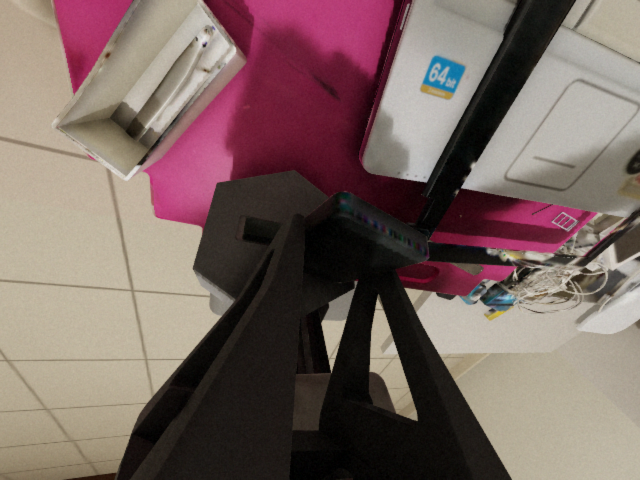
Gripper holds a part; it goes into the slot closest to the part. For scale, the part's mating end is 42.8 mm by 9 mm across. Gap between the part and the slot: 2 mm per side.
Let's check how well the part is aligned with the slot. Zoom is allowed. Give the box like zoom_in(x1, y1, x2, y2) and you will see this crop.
zoom_in(160, 120, 440, 400)
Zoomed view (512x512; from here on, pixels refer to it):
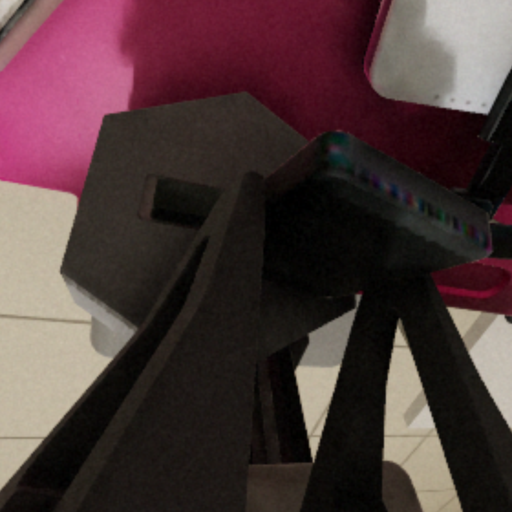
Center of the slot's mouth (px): (234, 213)
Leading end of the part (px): (271, 266)
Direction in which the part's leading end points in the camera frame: [-0.54, 0.32, 0.78]
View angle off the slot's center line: 27 degrees
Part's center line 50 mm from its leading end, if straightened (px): (363, 188)
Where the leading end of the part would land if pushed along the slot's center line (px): (265, 271)
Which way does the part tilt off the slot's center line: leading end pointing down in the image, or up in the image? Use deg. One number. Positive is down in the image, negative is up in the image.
-1
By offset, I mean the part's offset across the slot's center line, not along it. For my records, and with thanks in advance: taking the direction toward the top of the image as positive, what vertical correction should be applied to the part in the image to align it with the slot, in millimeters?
+17 mm
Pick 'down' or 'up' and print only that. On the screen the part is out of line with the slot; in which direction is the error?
down
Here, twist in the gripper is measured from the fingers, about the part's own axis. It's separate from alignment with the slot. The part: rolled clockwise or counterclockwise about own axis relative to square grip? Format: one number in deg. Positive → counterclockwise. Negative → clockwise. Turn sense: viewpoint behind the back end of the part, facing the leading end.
2
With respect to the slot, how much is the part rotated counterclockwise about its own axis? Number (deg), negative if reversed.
-6
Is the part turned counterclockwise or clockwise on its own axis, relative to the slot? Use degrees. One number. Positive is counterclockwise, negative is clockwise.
-6
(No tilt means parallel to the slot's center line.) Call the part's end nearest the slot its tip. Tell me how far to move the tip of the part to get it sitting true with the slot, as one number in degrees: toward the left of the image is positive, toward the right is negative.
-11°
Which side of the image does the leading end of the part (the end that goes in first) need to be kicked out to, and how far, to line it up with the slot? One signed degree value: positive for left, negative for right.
-11°
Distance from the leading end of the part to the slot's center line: 20 mm
